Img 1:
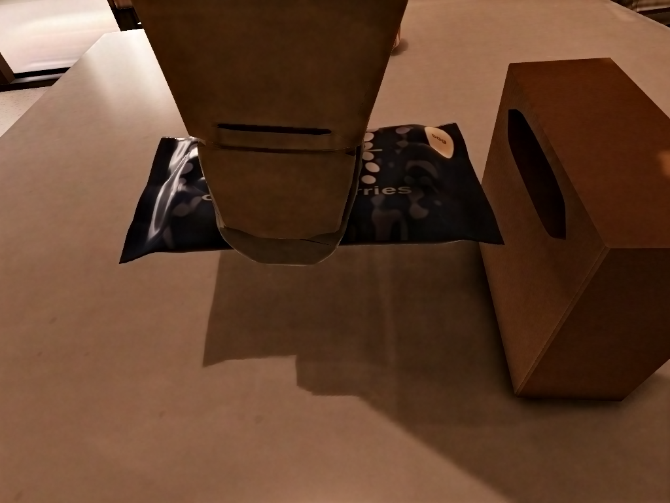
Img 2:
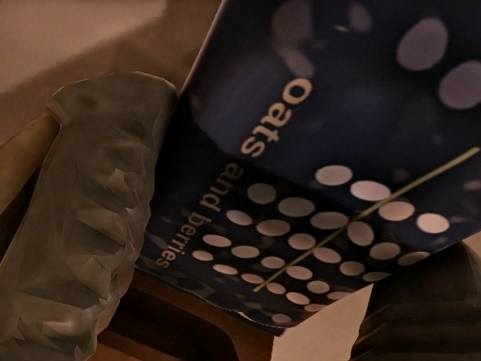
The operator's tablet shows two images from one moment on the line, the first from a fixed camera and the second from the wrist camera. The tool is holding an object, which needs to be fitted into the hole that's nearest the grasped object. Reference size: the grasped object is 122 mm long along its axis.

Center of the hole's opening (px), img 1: (531, 164)
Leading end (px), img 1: (477, 173)
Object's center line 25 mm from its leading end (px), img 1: (404, 176)
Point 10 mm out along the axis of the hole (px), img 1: (499, 165)
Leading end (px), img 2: (191, 297)
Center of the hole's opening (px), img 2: (156, 322)
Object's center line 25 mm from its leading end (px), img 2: (222, 269)
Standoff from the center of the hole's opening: 15.0 mm
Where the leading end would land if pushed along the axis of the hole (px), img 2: (173, 311)
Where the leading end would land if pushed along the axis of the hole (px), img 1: (523, 172)

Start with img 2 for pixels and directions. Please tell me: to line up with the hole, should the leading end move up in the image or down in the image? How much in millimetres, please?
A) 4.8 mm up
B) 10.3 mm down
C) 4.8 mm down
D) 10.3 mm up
C

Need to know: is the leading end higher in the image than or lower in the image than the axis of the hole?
Higher

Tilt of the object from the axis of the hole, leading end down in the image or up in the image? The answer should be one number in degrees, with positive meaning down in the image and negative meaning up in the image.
-1.2

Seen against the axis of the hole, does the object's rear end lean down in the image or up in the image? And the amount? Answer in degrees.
1.2° down

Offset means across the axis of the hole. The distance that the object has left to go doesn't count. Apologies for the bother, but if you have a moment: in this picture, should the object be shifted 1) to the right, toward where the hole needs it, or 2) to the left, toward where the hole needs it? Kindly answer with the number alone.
2

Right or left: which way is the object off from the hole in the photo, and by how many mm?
Right, 5.3 mm

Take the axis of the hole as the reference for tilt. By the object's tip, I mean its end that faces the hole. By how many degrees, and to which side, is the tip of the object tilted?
4.4° to the right

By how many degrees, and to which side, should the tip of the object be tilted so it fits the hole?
4.4° to the left

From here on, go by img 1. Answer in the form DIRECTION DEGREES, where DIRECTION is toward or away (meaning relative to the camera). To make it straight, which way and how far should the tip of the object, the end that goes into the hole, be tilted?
toward 4.5
